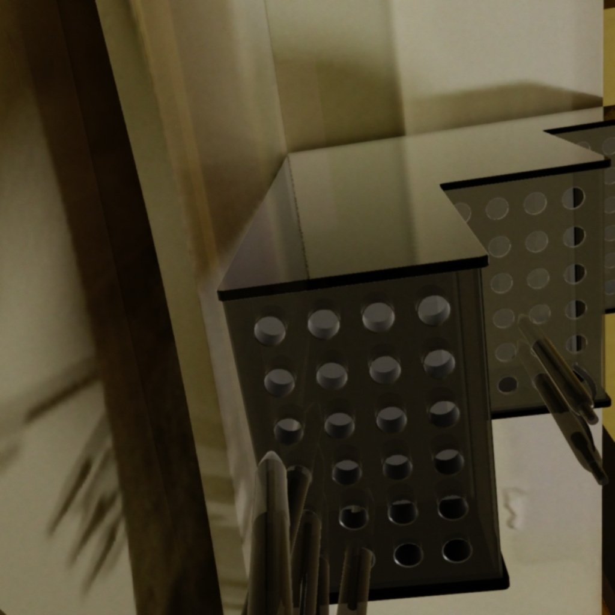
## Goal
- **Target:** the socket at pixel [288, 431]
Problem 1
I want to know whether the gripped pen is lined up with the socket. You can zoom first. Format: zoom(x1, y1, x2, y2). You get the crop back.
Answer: zoom(210, 390, 350, 530)
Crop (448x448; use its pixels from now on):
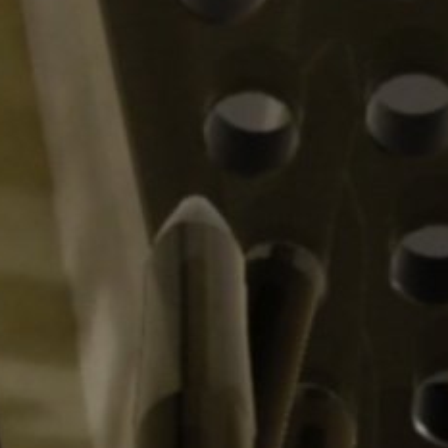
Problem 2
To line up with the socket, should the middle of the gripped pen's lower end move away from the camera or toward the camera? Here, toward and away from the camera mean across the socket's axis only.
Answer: Toward
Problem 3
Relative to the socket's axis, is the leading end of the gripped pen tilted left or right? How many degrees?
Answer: Left, 4°
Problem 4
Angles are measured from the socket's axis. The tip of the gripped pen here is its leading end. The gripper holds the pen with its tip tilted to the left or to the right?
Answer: The tip is tilted to the left.
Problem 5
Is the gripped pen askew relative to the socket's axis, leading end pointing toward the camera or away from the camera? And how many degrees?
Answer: Away, 12°
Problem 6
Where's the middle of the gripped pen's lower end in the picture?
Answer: [195, 208]
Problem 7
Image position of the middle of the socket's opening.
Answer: [250, 135]
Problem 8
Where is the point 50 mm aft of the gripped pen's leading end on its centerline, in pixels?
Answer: [194, 416]
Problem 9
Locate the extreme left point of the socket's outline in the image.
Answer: [204, 126]
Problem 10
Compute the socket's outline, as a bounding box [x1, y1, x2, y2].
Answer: [204, 93, 297, 175]
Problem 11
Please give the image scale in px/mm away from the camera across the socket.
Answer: 7.5
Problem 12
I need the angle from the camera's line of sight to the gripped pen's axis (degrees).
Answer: 22°
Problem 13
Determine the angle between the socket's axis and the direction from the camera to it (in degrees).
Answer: 31°
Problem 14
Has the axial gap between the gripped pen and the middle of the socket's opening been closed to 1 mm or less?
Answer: No
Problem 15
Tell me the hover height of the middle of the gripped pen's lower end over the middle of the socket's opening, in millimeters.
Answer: 8 mm
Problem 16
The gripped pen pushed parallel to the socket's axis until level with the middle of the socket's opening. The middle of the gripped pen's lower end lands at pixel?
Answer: [203, 170]
